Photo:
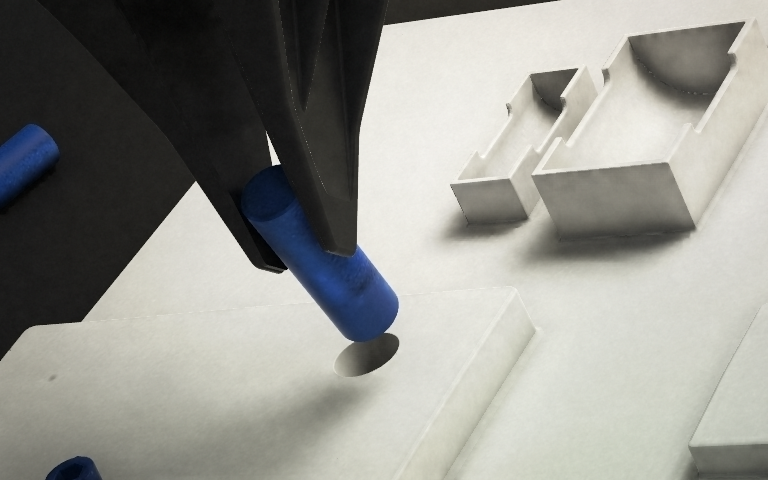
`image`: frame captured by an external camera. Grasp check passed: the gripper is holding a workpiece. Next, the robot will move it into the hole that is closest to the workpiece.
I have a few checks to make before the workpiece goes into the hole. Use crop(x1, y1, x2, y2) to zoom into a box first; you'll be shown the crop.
crop(130, 50, 560, 480)
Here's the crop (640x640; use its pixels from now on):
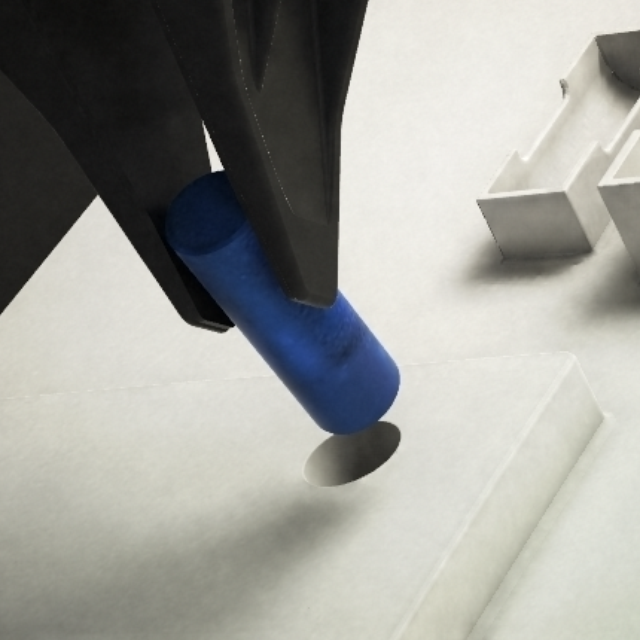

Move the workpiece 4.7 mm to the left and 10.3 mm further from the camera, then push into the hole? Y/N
No. Swing the workpiece's back end 9° to the right and 18° further from the camera, pivoting on its leading end. Then make that move, and push it straight in.

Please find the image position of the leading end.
[356, 394]

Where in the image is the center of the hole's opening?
[351, 453]

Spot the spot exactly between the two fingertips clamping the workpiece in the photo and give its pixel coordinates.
[263, 313]

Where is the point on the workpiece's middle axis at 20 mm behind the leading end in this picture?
[298, 321]

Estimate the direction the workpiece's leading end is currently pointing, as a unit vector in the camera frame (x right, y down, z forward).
[0.44, 0.57, 0.70]

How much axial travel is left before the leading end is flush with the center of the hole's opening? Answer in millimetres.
14.6 mm

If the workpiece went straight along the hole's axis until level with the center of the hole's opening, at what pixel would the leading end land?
[392, 468]
